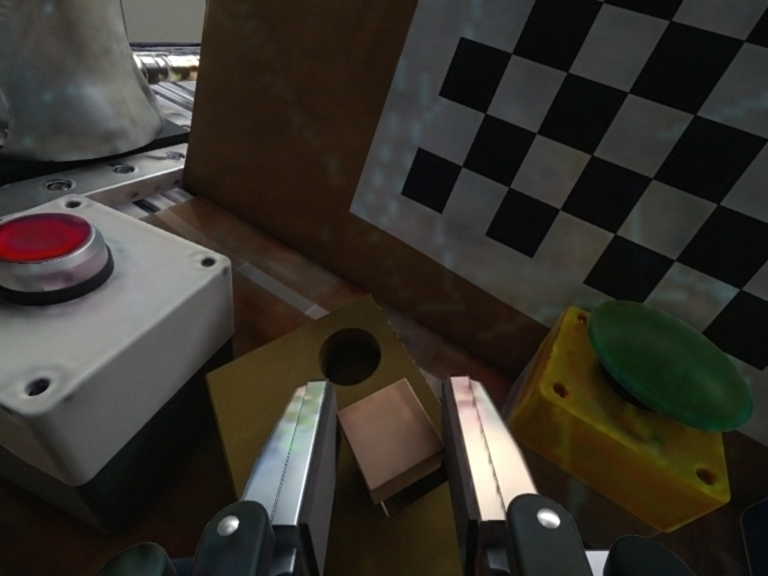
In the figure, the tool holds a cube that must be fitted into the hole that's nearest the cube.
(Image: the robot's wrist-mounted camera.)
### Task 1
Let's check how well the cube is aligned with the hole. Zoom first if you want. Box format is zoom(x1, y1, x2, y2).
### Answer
zoom(300, 310, 540, 550)
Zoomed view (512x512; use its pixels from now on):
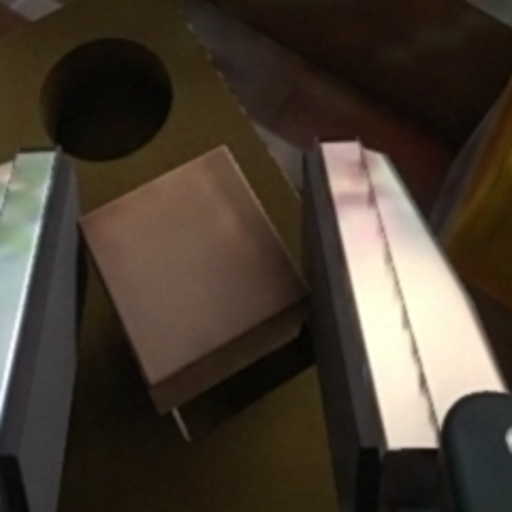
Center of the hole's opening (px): (221, 316)
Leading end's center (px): (194, 301)
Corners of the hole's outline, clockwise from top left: (114, 284), (249, 206), (335, 350), (187, 443)
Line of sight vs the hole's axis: 13 degrees
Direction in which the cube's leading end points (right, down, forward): [0.04, 0.59, 0.81]

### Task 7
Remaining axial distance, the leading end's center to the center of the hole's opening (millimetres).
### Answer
Can't tell exactly when looking along the axis: probably 0 to 7 mm. A side view would help.
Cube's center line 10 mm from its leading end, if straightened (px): (186, 280)
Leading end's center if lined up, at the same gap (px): (218, 307)
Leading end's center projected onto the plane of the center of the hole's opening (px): (198, 309)

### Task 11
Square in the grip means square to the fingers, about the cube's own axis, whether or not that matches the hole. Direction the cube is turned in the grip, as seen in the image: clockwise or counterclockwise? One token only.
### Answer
counterclockwise

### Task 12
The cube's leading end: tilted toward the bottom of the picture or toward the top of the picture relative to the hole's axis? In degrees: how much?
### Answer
0 degrees

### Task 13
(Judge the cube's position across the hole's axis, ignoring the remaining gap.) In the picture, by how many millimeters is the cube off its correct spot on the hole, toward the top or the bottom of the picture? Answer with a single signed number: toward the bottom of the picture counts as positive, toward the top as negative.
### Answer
-1 mm

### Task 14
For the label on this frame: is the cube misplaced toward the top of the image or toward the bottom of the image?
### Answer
Top

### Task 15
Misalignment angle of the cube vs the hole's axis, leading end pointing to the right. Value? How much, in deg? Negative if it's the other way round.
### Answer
-4

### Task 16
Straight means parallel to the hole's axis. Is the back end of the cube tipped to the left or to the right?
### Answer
right
